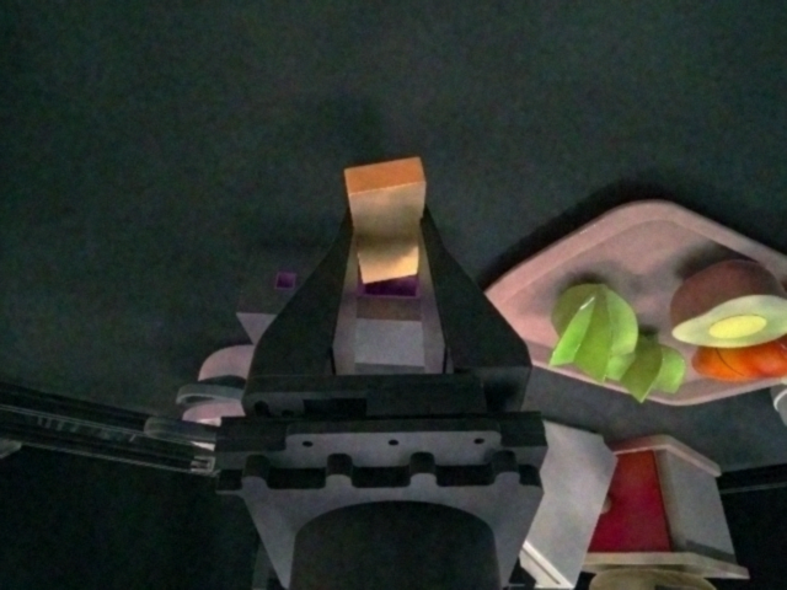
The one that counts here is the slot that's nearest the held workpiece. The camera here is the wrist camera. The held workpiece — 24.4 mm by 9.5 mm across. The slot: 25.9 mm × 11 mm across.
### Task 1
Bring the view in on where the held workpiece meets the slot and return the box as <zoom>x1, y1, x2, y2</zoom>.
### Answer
<zoom>260, 30, 540, 310</zoom>
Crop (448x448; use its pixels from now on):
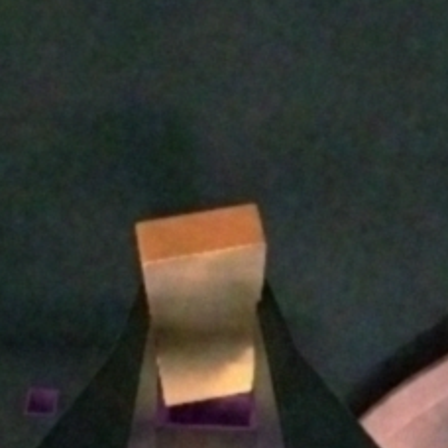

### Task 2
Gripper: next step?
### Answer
Swing the held workpiece's back end 11° away from the camera, pivoting on its leading end. Roll it 14° clockwise, as seen from its back end. Move the held workpiece 3 mm away from the camera. Then push it straight in.

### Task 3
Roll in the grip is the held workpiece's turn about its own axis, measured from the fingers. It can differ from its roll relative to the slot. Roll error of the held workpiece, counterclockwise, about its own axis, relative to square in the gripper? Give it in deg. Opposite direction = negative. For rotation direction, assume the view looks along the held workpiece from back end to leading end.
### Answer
10
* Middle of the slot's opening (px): (207, 409)
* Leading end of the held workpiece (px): (205, 383)
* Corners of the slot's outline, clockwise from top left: (167, 392), (251, 396), (249, 426), (163, 422)
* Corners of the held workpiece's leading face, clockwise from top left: (160, 375), (244, 360), (251, 391), (165, 406)
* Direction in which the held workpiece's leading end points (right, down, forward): [0.00, 0.34, 0.94]
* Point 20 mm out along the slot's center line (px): (206, 371)
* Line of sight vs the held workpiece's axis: 23°
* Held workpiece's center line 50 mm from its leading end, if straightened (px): (200, 261)
